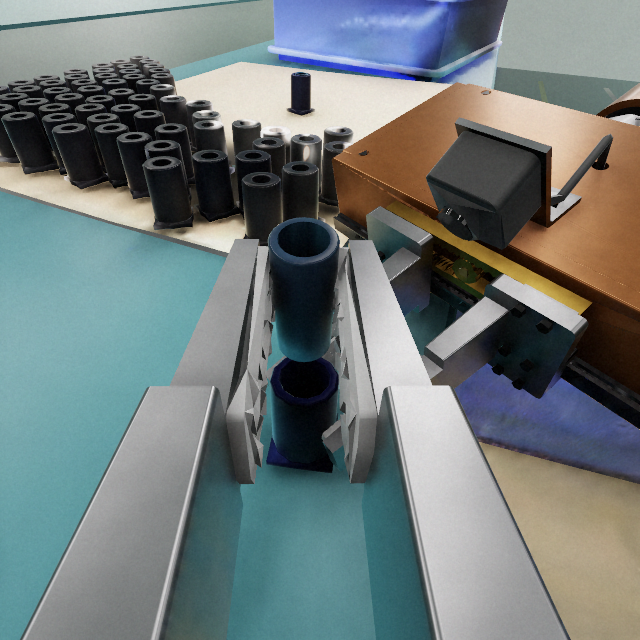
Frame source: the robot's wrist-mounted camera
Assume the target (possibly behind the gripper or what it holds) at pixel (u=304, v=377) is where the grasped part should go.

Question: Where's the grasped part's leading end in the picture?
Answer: [304, 340]
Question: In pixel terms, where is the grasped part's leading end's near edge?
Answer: [303, 363]
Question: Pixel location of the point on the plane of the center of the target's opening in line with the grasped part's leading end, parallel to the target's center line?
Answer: [303, 389]
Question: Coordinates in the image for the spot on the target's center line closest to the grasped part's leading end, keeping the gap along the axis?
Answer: [305, 328]
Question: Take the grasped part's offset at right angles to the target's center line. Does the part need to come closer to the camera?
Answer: No.
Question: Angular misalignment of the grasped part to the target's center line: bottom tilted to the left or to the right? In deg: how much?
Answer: right, 0.5 degrees
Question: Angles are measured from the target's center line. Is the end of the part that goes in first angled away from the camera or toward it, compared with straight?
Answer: away
